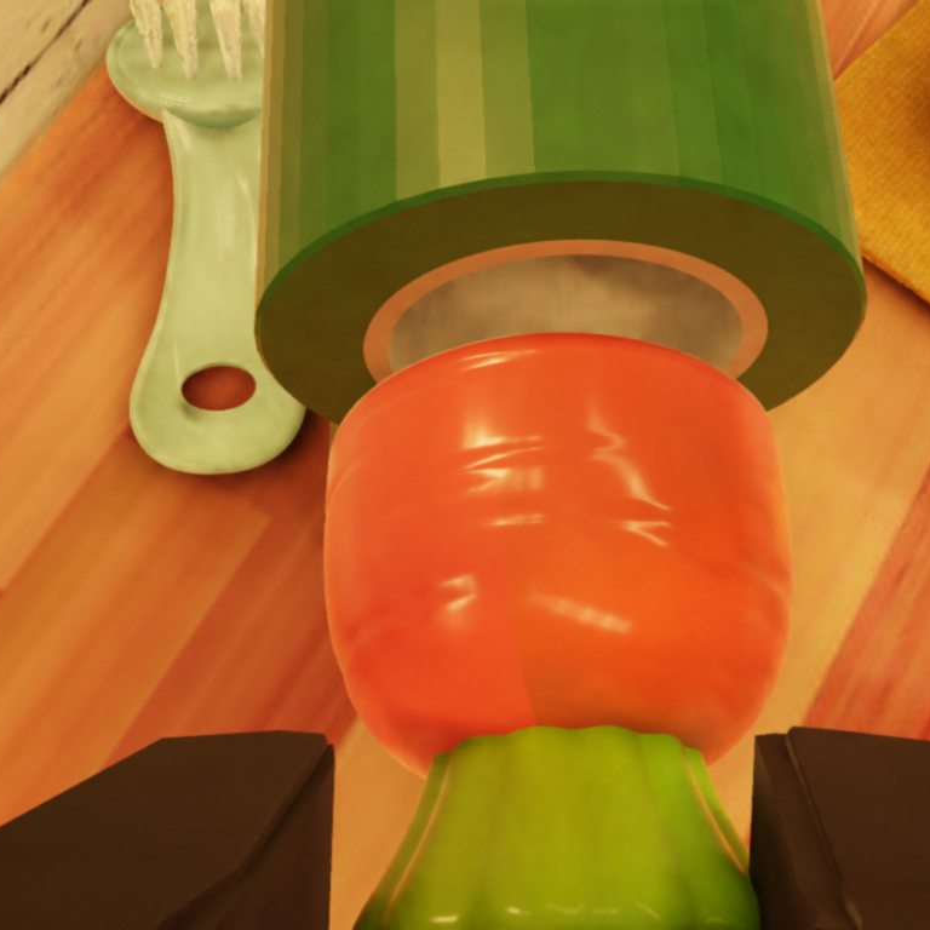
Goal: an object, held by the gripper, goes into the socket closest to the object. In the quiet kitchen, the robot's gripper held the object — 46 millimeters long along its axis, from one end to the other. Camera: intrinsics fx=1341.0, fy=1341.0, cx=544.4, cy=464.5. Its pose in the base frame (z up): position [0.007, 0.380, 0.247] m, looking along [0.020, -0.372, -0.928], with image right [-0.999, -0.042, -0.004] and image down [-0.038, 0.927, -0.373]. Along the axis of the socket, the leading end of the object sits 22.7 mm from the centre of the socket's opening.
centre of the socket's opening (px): [561, 349]
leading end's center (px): [548, 460]
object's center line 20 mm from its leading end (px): [558, 691]
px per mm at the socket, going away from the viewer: 4.3
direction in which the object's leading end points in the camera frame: [-0.04, -0.87, 0.50]
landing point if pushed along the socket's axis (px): [535, 223]
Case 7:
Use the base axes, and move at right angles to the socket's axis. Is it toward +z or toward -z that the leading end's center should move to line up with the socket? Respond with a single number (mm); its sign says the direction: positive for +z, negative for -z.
-24.8
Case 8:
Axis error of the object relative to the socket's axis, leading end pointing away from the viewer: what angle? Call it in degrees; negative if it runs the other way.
8
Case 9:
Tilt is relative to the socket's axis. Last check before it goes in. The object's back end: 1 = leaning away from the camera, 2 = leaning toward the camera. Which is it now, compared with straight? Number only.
2
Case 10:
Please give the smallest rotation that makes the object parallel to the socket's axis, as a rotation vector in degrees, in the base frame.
[-8, -1, 1]
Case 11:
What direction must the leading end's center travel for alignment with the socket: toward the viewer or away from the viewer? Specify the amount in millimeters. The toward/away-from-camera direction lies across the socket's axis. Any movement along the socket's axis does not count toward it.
24.8 mm away
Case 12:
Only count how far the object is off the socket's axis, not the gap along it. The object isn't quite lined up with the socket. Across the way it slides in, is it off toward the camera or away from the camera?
toward
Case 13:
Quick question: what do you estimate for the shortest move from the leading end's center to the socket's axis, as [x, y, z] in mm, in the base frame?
[-2.5, -0.2, -24.8]
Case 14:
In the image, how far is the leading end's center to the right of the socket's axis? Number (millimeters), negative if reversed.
-1.8
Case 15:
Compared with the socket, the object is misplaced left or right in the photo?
Left
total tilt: 8°
